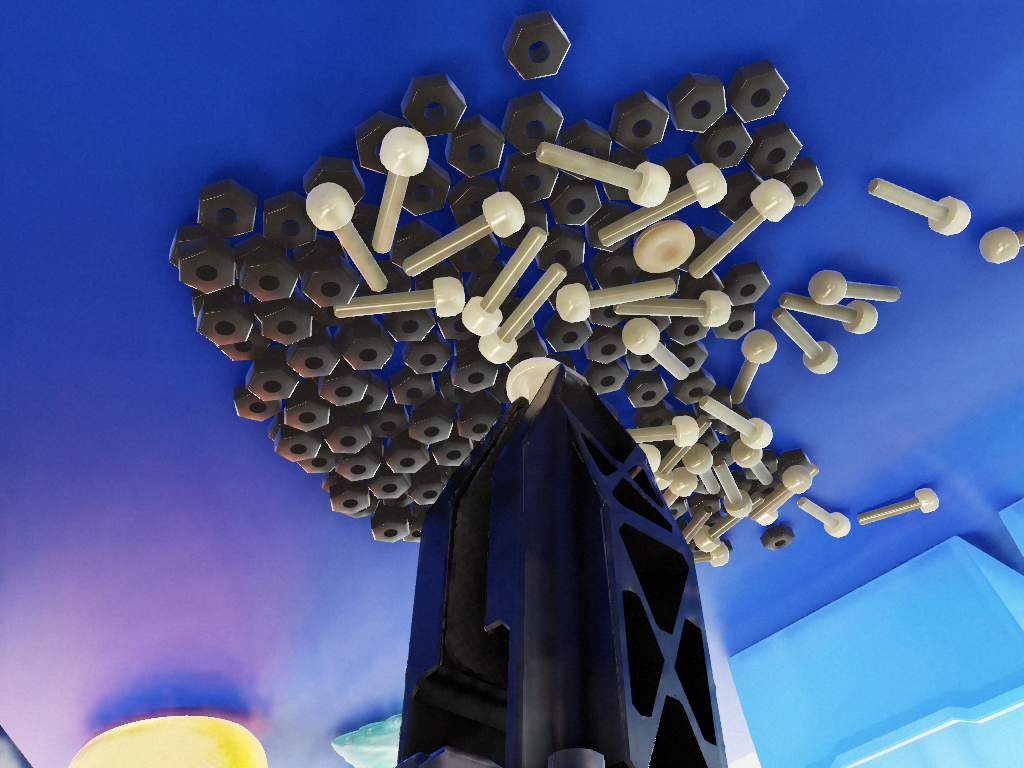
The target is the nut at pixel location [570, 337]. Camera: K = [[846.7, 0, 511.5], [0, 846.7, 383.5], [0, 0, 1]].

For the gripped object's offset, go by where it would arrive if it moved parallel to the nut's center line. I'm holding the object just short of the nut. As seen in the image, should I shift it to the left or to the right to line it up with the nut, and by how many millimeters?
To the right, 7 mm
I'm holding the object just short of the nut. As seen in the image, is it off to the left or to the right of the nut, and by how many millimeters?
To the left, 7 mm
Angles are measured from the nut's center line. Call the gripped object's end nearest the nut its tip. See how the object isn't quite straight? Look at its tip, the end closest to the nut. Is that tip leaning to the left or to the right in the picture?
Right
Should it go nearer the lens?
Yes
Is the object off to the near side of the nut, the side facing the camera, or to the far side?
far
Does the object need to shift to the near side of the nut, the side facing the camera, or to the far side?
near
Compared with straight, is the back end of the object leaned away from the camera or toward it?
Toward the camera
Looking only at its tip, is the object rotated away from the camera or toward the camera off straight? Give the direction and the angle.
Away from the camera, 11.8°
